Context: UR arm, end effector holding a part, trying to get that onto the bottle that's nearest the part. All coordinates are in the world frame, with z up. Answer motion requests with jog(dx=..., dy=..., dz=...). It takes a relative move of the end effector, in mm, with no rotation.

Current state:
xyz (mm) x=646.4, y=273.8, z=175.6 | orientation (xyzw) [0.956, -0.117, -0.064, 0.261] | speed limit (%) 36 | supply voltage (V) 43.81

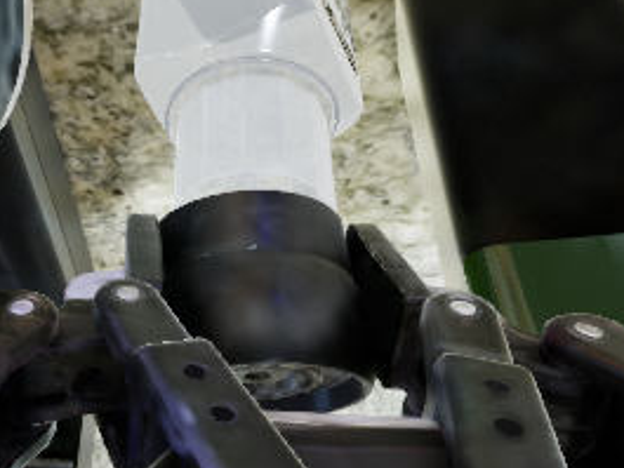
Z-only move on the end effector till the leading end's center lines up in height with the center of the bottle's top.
jog(dx=0.0, dy=0.0, dz=-7.0)
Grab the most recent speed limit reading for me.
36%
